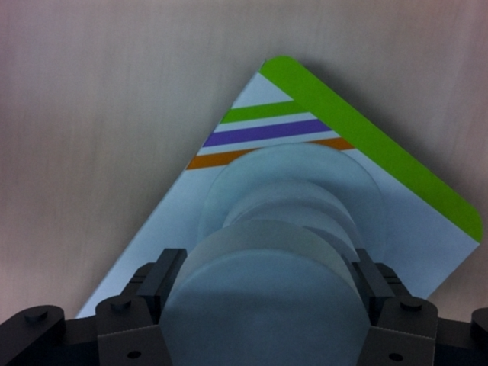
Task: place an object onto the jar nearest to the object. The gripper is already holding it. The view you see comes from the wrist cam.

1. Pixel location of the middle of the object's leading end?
(263, 306)
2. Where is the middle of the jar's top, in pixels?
(294, 293)
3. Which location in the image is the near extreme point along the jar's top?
(290, 224)
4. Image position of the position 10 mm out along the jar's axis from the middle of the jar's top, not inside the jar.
(297, 310)
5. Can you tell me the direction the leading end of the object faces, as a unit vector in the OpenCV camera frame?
[0.04, -0.23, 0.97]
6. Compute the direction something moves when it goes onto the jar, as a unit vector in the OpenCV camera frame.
[0.03, -0.27, 0.96]
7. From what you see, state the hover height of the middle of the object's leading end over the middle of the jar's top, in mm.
7 mm
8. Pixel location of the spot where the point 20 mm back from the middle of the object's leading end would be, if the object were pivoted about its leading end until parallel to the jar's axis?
(264, 348)
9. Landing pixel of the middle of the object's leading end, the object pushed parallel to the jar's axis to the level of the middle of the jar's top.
(263, 293)
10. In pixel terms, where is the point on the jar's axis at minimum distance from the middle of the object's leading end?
(296, 305)
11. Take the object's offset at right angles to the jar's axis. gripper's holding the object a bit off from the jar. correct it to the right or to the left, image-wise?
to the right
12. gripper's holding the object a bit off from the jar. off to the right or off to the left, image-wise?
to the left
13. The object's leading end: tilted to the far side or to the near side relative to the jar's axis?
far side
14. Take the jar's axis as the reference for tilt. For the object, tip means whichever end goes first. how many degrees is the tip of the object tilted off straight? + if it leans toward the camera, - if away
-2°
